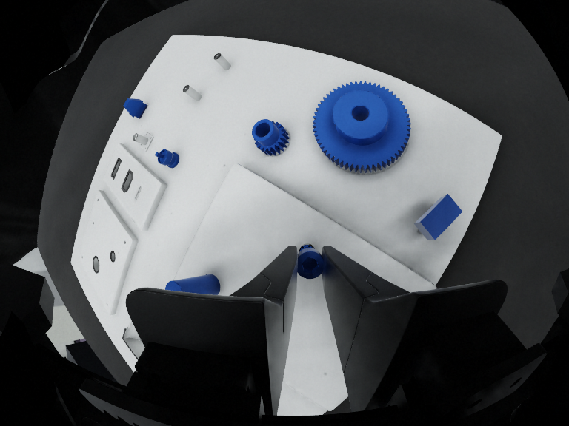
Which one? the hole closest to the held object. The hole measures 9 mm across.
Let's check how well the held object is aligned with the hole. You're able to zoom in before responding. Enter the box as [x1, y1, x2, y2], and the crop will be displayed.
[240, 180, 340, 280]
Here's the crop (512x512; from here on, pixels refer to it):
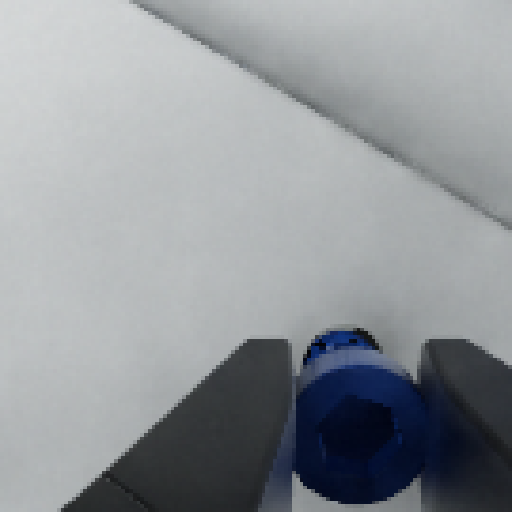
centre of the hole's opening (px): (344, 364)
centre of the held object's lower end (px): (339, 366)
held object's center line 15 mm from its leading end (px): (349, 398)
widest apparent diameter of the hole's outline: 80 px
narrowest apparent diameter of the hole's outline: 77 px
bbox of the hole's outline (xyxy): [305, 324, 383, 404]
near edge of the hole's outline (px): (382, 357)
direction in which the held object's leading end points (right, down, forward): [0.03, -0.06, 1.00]
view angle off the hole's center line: 15.1°
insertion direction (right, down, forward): [0.35, 0.11, 0.93]
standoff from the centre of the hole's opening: 0.36 cm
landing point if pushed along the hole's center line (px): (348, 364)
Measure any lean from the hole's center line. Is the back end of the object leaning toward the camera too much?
Yes
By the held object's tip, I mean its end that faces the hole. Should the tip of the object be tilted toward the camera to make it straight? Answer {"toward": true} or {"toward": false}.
{"toward": true}
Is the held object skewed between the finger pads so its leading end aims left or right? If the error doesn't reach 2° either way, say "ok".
ok
